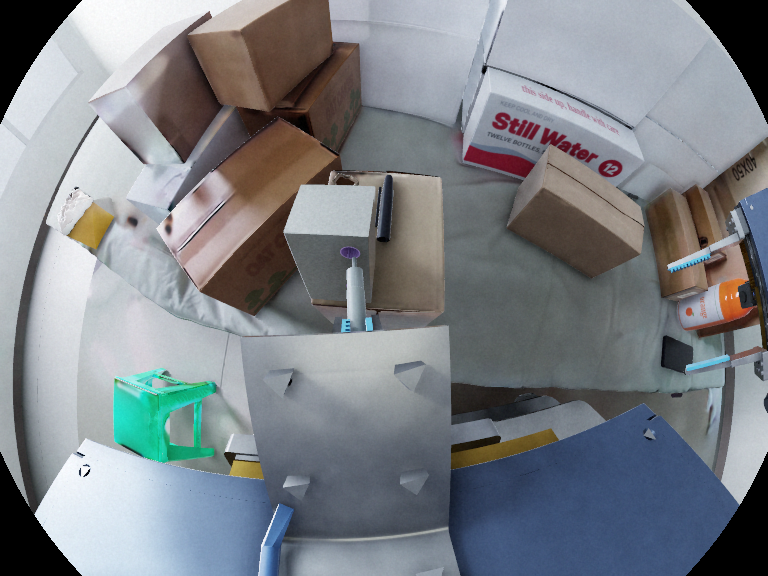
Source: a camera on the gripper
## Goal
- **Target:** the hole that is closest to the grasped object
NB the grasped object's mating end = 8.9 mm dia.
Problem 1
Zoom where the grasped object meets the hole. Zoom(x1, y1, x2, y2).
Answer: zoom(300, 210, 400, 310)
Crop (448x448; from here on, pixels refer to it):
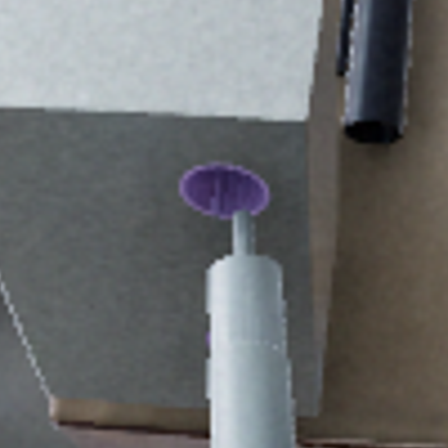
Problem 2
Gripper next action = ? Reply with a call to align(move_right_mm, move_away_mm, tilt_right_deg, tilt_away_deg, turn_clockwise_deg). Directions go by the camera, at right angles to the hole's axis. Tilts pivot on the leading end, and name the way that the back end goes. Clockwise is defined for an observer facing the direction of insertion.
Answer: align(-2.7, 1.3, -9, 1, 0)
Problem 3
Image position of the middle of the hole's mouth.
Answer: (224, 191)
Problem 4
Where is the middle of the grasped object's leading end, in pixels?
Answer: (242, 210)
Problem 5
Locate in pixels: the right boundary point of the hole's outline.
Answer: (264, 198)
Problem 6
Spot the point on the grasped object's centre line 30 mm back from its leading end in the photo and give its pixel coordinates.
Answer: (252, 423)
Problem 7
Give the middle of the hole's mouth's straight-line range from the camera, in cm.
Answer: 16.8 cm
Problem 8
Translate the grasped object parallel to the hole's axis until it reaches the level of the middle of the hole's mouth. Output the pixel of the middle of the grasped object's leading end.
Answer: (245, 189)
